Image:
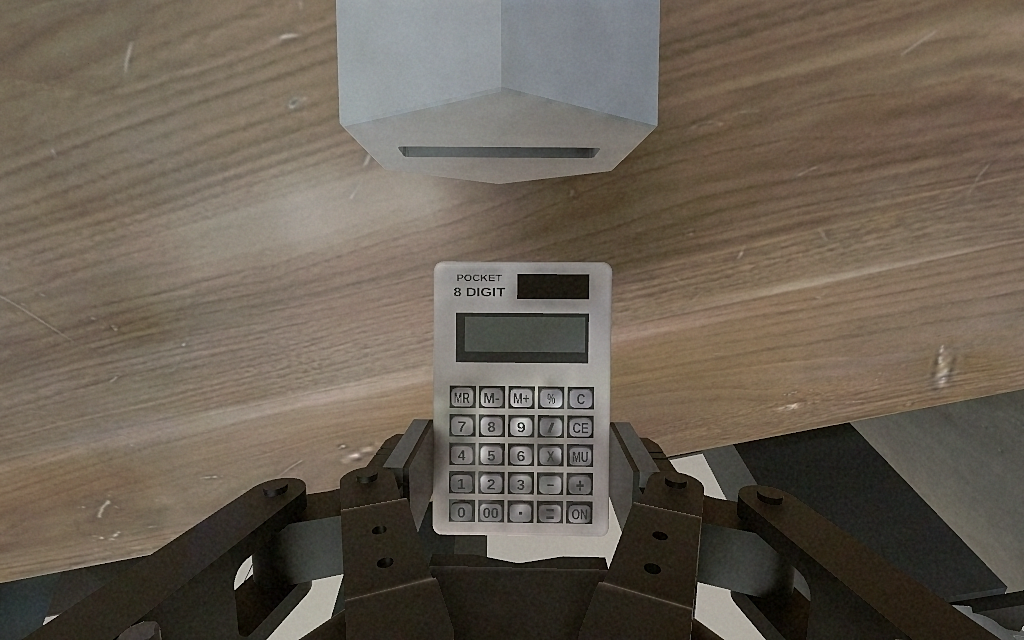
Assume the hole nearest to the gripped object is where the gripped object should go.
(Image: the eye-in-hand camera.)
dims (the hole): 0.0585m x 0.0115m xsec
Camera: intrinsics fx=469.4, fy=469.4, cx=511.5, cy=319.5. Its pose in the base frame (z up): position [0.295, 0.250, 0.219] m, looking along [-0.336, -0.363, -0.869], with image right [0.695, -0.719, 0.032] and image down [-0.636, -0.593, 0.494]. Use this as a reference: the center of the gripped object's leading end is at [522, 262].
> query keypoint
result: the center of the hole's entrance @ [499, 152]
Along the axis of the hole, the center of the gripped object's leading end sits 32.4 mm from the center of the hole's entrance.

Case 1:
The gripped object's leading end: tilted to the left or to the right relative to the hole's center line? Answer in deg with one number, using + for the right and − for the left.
1
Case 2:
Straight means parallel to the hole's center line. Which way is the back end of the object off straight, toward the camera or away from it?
Toward the camera, by 4°.
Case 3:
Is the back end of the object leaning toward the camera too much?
Yes
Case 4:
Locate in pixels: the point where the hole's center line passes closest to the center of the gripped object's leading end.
[500, 262]
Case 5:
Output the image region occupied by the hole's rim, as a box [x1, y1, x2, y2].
[396, 146, 601, 158]
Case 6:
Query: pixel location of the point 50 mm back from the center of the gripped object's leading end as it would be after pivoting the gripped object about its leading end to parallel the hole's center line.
[522, 418]
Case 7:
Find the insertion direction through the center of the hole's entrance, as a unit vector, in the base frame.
[0.66, 0.62, -0.42]
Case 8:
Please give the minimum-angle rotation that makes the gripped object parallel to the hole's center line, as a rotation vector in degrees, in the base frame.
[3, -3, 1]
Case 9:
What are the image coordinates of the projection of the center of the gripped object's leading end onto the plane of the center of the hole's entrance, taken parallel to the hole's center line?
[522, 157]
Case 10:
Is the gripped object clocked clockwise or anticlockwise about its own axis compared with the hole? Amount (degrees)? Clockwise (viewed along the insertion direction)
Anticlockwise, 3°
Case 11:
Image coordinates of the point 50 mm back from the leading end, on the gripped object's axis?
[521, 420]
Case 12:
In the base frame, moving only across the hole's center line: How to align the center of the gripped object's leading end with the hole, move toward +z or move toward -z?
+z
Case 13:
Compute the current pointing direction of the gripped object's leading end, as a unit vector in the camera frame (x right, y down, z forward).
[0.01, -1.00, -0.01]
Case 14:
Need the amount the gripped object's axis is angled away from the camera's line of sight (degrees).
84°
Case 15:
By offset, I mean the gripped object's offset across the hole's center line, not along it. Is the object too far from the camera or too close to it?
Too far from the camera, by 6 mm.
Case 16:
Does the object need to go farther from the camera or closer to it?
Closer to the camera, by 6 mm.
